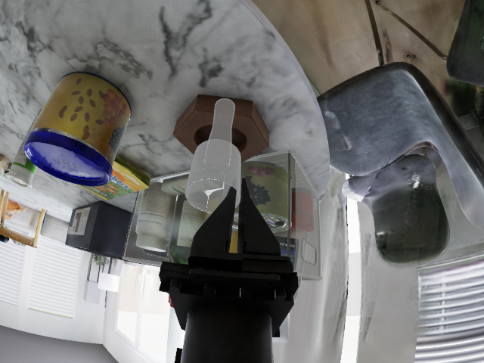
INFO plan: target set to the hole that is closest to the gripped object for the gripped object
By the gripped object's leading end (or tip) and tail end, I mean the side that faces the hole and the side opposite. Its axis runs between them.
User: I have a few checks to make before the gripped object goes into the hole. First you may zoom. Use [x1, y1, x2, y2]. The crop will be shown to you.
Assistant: [150, 110, 280, 240]
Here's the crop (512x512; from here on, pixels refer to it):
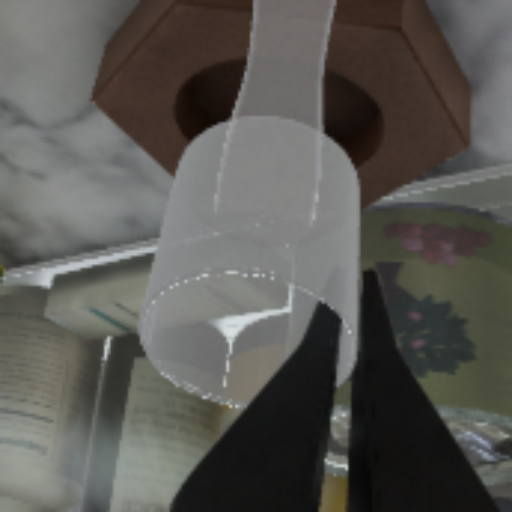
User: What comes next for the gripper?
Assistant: Swing the gripped object's tail end 16° away from the camera, pivoting on its leading end. Shift the gripped object 13 mm towards the camera. Then guide it straight in.
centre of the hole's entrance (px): (278, 123)
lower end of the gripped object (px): (268, 183)
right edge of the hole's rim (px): (384, 140)
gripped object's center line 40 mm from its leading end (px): (249, 315)
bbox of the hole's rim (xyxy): [173, 56, 384, 179]
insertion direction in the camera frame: [0.08, -0.90, 0.42]
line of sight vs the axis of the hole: 56°
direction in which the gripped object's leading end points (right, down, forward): [0.03, -0.76, 0.64]
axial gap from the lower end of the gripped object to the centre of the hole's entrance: 8 mm
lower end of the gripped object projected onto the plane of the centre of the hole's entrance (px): (272, 153)
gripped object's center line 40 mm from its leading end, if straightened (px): (245, 340)
